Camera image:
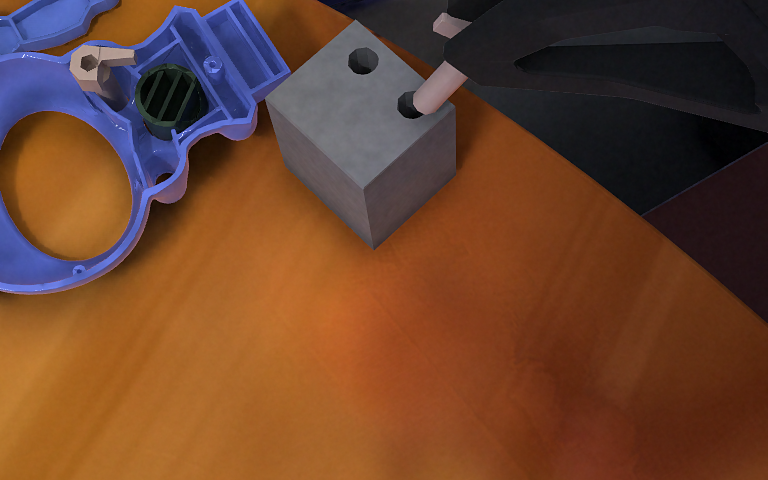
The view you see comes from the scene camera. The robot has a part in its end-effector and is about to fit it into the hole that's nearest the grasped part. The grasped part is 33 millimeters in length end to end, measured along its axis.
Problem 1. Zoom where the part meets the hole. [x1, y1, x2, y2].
[360, 40, 470, 150]
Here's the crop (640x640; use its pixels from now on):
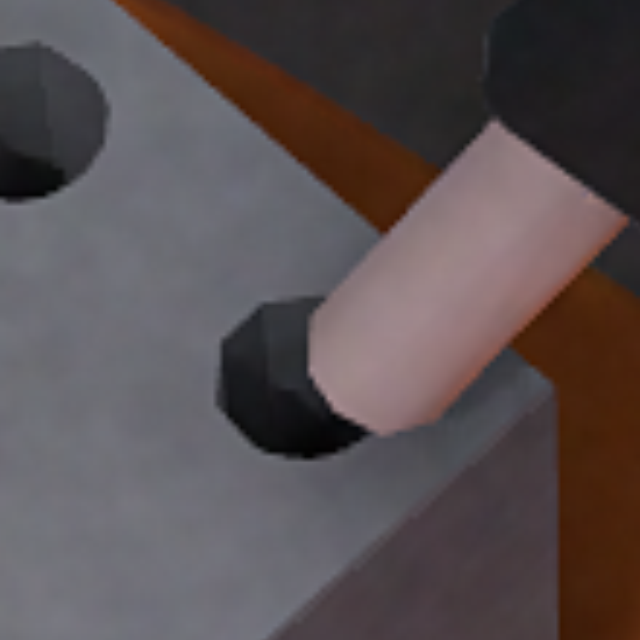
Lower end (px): (379, 360)
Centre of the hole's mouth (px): (305, 376)
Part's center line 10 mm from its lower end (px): (477, 257)
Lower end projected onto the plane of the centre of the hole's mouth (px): (381, 396)

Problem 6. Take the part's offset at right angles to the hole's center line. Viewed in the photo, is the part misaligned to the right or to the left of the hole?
Right

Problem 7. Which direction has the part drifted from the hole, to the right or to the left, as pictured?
It has drifted to the right.

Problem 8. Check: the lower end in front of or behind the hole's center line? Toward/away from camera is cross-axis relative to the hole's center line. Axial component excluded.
In front

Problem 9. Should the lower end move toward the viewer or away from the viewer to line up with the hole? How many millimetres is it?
1.2 mm away
